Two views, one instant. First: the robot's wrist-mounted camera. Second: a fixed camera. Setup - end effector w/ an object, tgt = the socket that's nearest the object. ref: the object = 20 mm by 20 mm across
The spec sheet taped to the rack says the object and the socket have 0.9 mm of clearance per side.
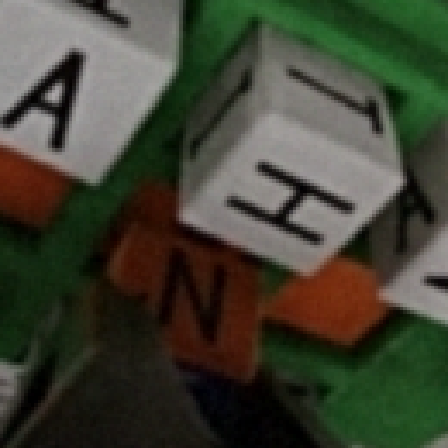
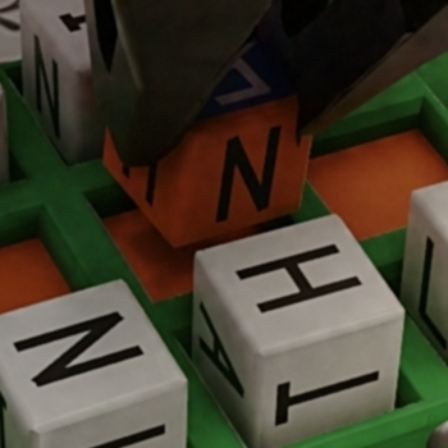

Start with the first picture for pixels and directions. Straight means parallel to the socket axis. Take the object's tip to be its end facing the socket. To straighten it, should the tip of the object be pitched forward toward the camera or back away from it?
The tip should be pitched forward toward the camera.
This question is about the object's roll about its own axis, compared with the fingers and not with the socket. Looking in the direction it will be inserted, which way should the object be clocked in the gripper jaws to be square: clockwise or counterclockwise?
Clockwise
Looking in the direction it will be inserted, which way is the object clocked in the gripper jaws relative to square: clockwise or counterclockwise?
Counterclockwise
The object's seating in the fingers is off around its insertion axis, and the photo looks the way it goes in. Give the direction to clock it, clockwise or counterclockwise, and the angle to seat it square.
clockwise, 12.8°
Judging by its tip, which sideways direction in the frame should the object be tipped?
Left
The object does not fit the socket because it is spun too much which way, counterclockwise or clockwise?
counterclockwise
